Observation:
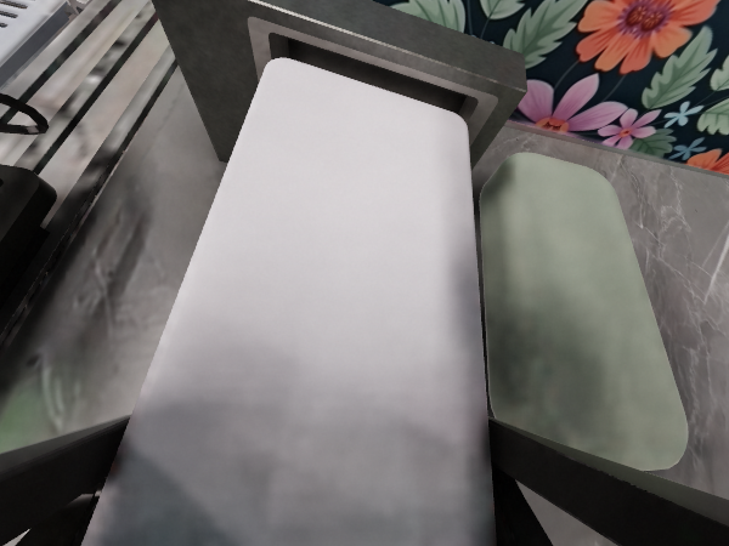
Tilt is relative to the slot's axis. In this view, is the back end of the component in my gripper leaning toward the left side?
No
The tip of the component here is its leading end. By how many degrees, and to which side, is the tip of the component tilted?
5° to the left
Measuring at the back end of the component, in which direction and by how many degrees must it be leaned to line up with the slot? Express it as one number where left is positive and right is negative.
+5°
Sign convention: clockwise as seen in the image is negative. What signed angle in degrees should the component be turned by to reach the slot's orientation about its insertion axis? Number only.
4
